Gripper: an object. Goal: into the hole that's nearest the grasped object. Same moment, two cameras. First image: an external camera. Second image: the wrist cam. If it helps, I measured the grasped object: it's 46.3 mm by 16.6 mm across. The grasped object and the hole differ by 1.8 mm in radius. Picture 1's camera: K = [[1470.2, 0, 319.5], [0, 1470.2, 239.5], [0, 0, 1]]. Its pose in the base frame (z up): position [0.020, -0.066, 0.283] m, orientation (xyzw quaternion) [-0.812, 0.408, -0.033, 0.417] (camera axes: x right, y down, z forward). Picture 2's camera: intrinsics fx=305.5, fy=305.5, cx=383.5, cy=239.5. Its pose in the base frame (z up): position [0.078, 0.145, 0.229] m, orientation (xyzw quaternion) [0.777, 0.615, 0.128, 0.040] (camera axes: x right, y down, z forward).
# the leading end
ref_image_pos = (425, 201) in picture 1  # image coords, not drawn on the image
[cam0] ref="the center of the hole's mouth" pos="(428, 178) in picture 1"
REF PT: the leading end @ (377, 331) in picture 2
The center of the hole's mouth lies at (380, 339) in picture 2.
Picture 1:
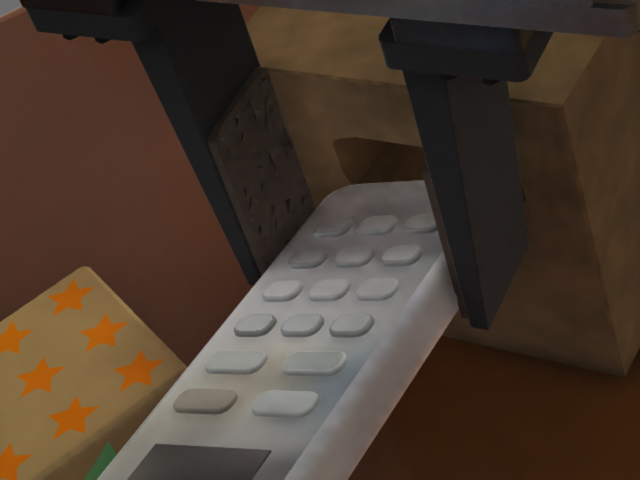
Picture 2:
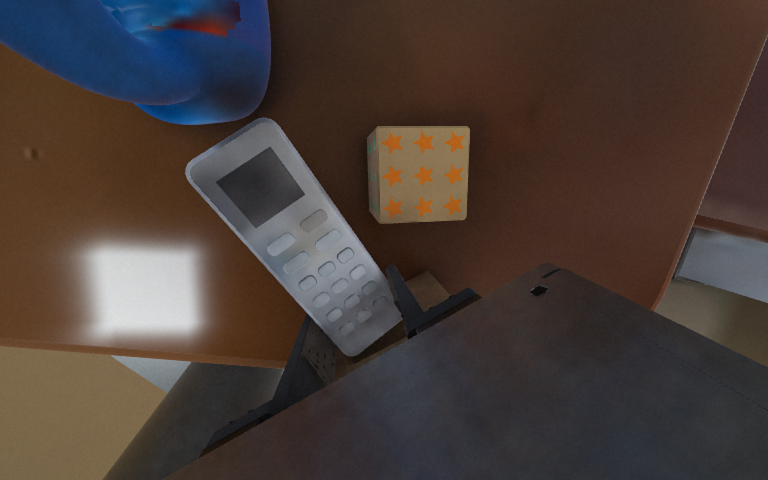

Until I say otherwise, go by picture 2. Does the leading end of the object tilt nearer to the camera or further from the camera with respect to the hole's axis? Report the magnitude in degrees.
Further, 10 deg

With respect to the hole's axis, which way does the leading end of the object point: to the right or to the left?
Right

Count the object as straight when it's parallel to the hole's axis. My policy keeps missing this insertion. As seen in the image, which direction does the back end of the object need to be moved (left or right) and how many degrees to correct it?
Right, 7 degrees

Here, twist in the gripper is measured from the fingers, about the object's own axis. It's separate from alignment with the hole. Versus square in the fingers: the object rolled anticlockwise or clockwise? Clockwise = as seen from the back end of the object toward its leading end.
Anticlockwise

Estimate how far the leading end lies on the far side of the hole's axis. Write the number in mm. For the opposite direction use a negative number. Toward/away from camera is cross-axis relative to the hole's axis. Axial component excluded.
4.2

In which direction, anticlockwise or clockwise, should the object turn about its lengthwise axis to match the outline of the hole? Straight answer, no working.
Clockwise

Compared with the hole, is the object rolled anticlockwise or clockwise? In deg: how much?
Anticlockwise, 9 deg
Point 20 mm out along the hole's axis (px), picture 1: (389, 237)
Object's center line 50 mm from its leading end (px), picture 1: (332, 327)
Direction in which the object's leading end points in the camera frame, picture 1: [0.44, -0.56, 0.70]
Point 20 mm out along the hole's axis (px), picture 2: (366, 313)
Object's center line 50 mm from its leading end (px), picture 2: (333, 275)
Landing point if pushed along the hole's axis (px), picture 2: (380, 335)
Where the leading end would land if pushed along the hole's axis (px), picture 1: (431, 191)

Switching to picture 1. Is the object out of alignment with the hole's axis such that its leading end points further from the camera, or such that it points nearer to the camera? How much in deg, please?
Further, 13 deg
